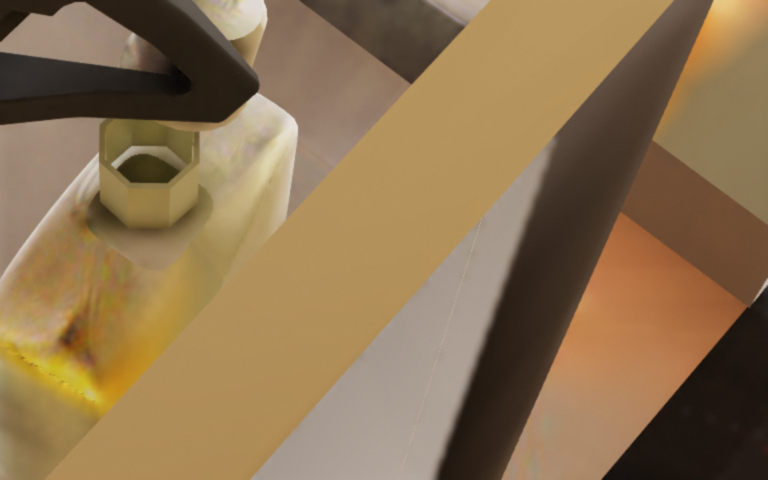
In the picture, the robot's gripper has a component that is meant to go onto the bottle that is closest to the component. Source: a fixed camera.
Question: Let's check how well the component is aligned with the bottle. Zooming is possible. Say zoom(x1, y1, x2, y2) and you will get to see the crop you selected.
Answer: zoom(0, 0, 330, 330)
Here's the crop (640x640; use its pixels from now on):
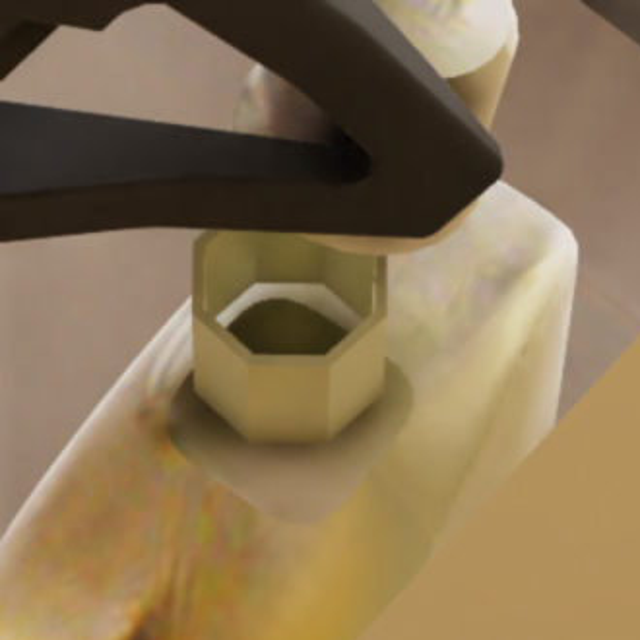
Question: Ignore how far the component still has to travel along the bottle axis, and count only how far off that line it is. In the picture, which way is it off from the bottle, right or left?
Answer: right
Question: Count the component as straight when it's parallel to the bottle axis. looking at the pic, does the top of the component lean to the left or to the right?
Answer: right
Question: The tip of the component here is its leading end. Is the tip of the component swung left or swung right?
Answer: It's swung left.
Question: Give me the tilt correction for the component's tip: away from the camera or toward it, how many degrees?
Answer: Away from the camera, 13°
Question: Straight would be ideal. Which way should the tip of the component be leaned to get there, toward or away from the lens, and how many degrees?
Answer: Away from the lens, 13°
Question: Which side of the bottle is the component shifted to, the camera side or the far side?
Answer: The far side, 8 mm.
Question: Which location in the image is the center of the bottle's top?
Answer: (290, 278)
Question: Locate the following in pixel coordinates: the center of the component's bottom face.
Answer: (356, 154)
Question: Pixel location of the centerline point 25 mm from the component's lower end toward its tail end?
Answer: (406, 9)
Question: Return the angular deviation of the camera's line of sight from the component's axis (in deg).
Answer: 43 degrees
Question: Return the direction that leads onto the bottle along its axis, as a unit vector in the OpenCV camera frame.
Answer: [-0.10, 0.41, 0.91]
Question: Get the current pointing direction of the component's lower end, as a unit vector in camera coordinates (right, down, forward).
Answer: [-0.29, 0.59, 0.75]
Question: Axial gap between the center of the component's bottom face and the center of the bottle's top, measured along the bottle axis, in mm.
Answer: 16 mm
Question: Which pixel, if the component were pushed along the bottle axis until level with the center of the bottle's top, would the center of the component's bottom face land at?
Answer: (354, 220)
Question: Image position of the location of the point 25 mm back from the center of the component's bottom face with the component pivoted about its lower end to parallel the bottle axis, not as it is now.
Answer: (361, 46)
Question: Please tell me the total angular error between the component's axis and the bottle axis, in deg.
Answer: 17 degrees
